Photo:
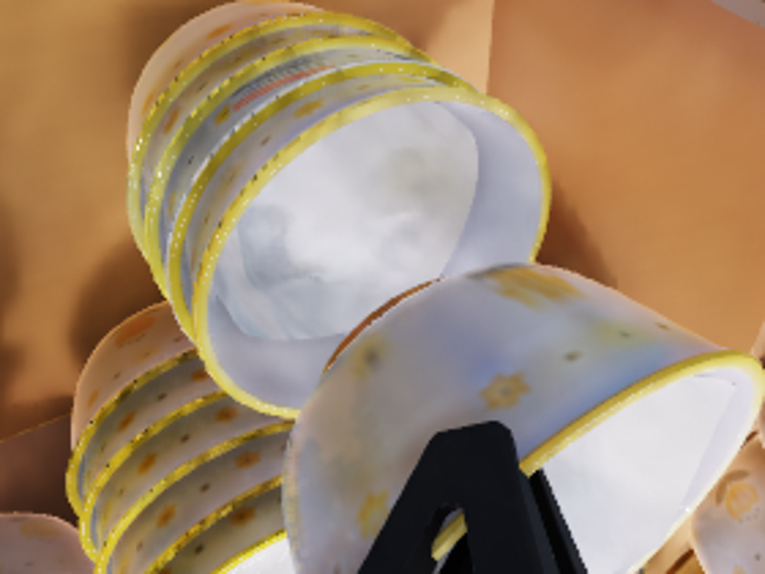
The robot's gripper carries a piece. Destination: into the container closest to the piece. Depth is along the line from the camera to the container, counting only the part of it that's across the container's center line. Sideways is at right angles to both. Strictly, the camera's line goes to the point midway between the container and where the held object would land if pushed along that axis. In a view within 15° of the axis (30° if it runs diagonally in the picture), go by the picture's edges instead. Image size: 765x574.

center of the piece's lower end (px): (412, 362)
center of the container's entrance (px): (393, 273)
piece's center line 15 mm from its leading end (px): (443, 401)
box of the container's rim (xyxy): [208, 101, 542, 410]
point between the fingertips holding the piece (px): (483, 437)
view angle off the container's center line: 50 degrees
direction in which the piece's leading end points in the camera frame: [-0.57, -0.61, 0.55]
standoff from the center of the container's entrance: 34.1 mm
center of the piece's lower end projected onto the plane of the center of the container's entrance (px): (354, 287)

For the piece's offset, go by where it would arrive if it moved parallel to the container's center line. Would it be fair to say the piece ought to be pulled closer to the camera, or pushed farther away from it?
pushed

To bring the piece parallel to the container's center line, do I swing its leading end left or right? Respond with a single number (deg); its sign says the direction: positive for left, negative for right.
-1

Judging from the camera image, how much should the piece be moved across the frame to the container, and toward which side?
11.6 mm toward the right

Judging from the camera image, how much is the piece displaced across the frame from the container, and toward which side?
11.6 mm toward the left

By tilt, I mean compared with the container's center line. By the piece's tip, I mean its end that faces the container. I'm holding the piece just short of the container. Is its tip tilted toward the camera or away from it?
Toward the camera.

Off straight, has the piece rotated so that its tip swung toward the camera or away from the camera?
Toward the camera
